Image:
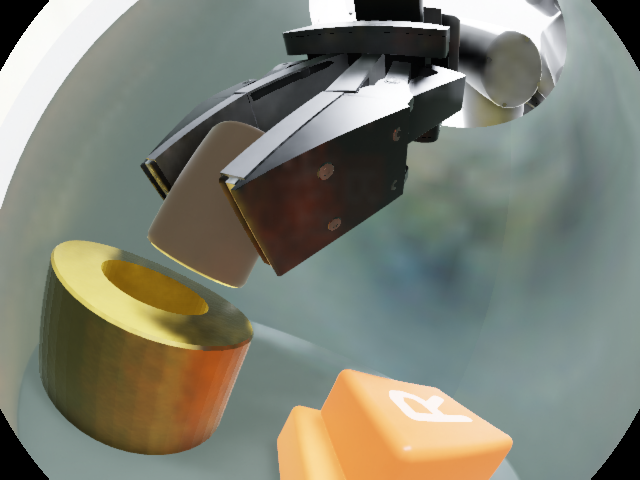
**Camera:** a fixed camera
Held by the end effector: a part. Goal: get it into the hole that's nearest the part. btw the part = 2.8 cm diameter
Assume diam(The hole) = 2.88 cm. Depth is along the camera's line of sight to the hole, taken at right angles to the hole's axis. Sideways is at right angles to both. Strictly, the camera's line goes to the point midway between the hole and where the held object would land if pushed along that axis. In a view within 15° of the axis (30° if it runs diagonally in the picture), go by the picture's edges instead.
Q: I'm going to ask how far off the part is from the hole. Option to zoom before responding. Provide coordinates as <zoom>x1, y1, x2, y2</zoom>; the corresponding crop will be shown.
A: <zoom>10, 140, 310, 440</zoom>
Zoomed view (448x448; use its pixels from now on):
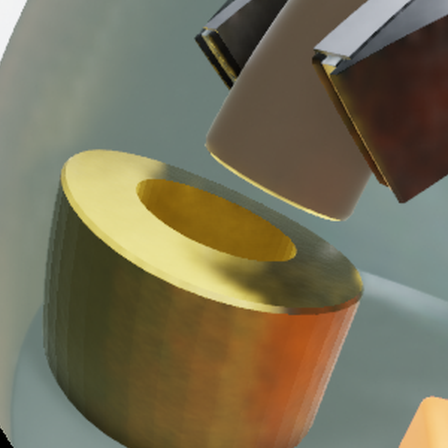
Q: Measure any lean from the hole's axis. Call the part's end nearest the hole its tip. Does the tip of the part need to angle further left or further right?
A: Further right
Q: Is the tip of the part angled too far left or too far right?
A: Too far left
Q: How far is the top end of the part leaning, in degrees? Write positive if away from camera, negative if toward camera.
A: +3°
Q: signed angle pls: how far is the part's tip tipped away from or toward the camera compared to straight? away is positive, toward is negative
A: -3°
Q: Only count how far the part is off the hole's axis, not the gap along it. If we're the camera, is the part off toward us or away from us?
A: away from us
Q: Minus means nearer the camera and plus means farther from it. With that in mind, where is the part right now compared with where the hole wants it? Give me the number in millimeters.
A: +2.0 mm
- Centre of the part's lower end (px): (273,186)
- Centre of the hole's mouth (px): (217,217)
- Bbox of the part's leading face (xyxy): [201, 147, 345, 225]
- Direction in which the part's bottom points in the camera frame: [-0.42, 0.88, -0.22]
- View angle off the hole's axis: 74 deg
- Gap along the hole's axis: 8.2 mm
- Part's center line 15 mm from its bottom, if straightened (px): (309,104)
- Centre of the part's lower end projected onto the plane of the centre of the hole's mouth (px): (257,230)
